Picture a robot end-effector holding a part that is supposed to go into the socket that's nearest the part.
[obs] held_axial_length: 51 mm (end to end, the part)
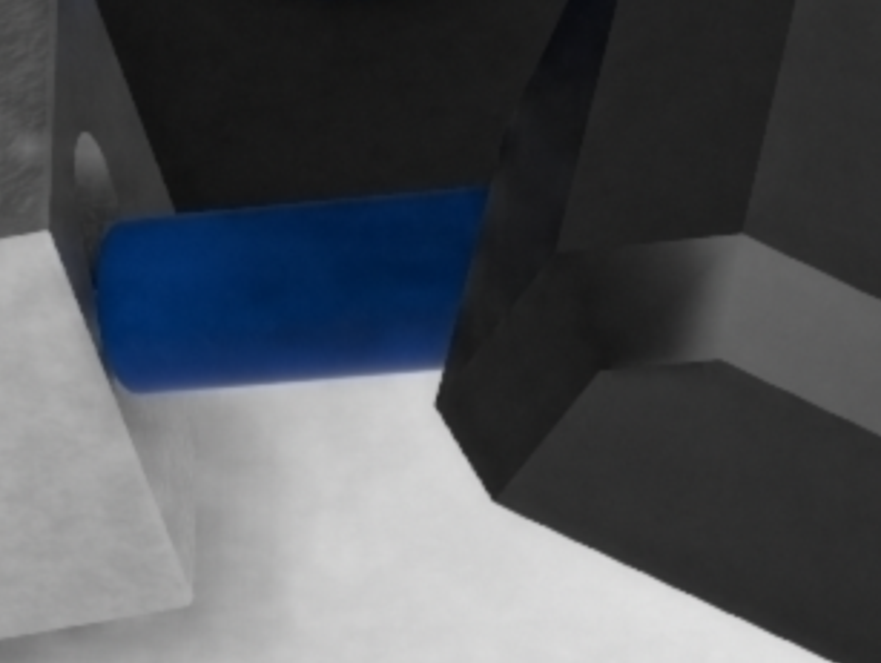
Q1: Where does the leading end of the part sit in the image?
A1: (123, 308)
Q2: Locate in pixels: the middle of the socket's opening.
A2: (103, 236)
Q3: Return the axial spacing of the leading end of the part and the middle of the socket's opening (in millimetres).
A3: 1.6
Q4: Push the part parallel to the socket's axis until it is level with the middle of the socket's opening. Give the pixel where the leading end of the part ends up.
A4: (104, 311)
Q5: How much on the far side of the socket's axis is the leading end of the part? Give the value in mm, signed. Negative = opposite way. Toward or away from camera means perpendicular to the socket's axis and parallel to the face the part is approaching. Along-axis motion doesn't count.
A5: -5.1
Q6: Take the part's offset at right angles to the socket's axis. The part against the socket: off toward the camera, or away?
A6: toward the camera
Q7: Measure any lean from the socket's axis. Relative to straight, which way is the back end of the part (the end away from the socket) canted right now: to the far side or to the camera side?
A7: Camera side
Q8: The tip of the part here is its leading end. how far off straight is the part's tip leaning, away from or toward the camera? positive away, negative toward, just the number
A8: +11°
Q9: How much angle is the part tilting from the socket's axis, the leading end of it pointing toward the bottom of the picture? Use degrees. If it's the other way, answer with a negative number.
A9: -5
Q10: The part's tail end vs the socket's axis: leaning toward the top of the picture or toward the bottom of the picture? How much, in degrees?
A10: 5° down
